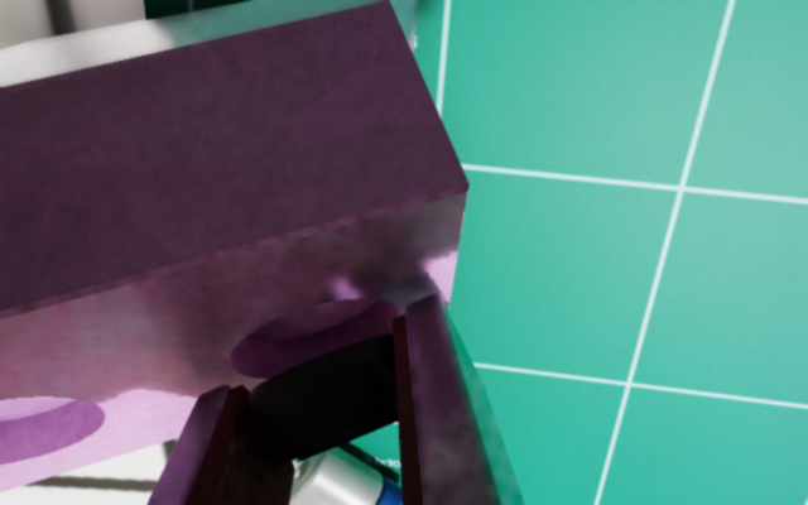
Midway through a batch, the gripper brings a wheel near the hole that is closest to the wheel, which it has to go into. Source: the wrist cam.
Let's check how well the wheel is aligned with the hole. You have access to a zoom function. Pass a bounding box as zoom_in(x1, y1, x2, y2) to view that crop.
zoom_in(170, 175, 500, 505)
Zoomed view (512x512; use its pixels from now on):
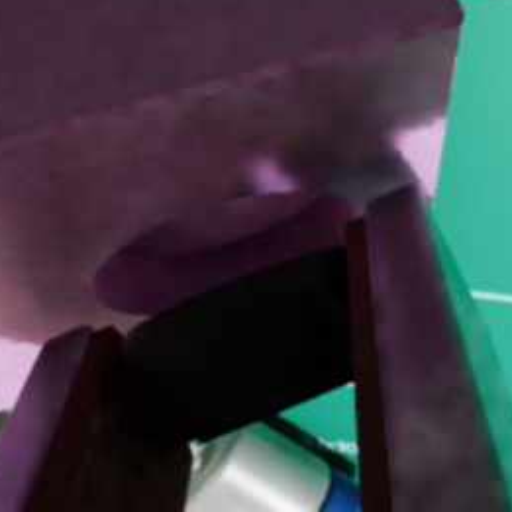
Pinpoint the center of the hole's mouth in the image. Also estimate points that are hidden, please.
(230, 258)
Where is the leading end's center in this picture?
(242, 292)
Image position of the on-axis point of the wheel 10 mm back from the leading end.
(279, 392)
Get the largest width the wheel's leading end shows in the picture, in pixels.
261 px
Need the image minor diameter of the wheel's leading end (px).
28 px
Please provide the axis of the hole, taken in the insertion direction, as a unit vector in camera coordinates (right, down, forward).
[-0.31, -0.85, 0.44]
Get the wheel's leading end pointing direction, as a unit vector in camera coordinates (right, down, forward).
[-0.37, -0.90, 0.21]
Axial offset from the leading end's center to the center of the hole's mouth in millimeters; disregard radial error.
4 mm
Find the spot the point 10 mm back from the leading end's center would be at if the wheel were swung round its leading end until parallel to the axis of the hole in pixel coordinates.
(270, 392)
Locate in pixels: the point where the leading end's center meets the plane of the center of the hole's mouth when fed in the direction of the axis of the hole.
(232, 256)
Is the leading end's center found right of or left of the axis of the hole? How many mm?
0 mm
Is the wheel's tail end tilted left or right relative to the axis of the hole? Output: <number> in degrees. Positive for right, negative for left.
5
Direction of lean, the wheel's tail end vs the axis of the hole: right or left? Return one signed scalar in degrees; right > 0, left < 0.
5
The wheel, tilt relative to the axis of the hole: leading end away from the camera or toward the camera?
Toward
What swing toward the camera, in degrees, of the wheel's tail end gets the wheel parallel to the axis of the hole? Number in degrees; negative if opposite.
13
